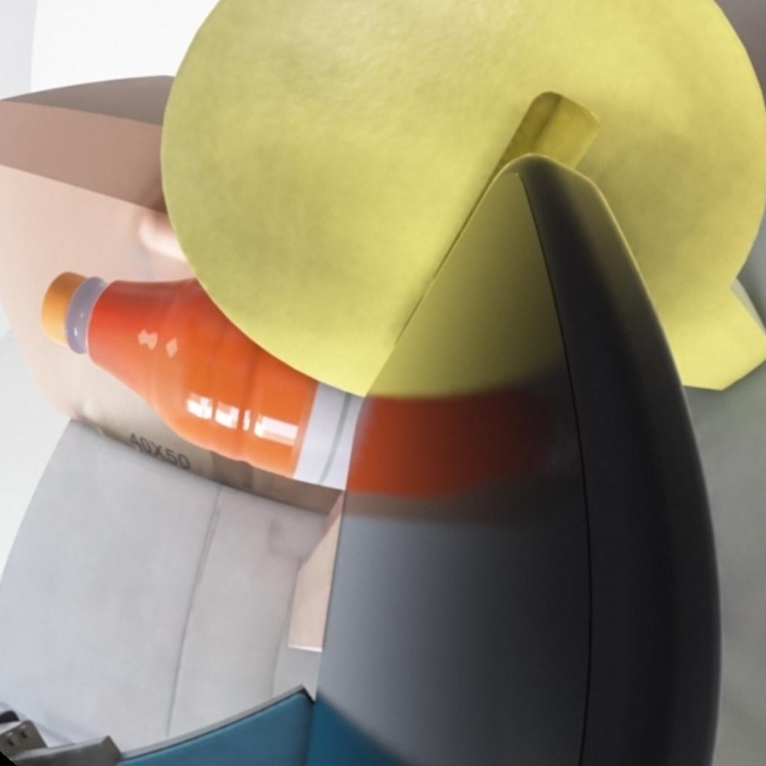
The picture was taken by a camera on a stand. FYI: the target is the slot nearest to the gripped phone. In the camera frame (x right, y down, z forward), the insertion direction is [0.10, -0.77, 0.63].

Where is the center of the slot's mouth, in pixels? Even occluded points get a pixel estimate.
(476, 260)
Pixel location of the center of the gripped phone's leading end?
(436, 319)
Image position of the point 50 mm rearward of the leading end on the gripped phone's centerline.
(417, 622)
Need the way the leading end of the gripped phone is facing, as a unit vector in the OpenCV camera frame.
[0.10, -0.77, 0.63]
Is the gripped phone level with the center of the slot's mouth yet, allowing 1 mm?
No
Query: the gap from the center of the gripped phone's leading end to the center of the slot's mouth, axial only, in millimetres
19 mm
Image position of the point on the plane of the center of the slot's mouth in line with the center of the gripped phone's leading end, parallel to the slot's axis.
(438, 250)
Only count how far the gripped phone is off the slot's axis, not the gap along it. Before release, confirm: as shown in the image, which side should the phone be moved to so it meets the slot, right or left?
Right
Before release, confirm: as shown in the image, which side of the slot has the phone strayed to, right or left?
Left
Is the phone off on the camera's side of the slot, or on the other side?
the camera's side
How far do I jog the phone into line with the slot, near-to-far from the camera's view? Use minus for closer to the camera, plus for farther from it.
+3 mm
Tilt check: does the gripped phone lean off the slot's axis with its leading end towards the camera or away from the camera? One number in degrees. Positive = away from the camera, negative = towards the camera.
0.1
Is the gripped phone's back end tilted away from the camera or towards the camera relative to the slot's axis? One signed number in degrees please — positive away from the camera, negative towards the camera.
-0.1
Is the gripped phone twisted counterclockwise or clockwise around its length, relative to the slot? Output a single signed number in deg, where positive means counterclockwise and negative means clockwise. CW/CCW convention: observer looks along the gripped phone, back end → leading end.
-0.5
